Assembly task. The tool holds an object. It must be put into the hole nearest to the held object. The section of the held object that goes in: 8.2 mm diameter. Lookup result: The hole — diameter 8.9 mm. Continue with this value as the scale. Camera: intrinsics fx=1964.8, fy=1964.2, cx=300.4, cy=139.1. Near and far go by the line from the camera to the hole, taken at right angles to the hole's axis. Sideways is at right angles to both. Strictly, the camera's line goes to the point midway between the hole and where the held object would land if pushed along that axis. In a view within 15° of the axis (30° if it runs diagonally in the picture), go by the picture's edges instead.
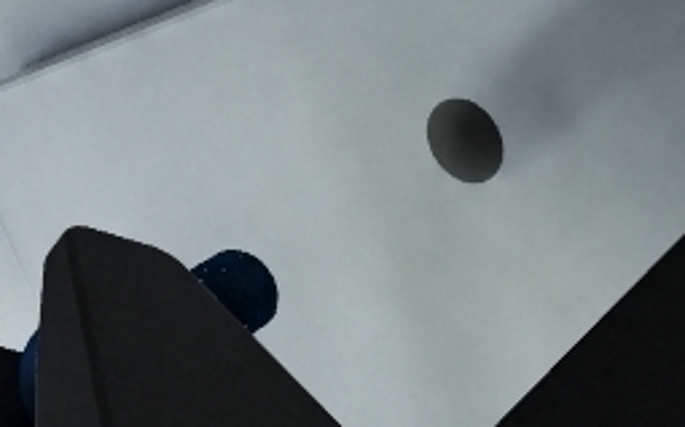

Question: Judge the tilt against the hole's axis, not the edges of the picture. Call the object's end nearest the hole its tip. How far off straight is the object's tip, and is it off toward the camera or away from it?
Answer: 14.3°, away from the camera

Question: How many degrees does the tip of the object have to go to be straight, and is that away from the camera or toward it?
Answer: 14.3°, toward the camera

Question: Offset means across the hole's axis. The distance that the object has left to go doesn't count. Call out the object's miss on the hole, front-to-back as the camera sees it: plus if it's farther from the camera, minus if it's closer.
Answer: +9.8 mm

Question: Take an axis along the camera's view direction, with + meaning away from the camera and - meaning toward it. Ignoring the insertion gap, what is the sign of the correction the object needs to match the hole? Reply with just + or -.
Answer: -
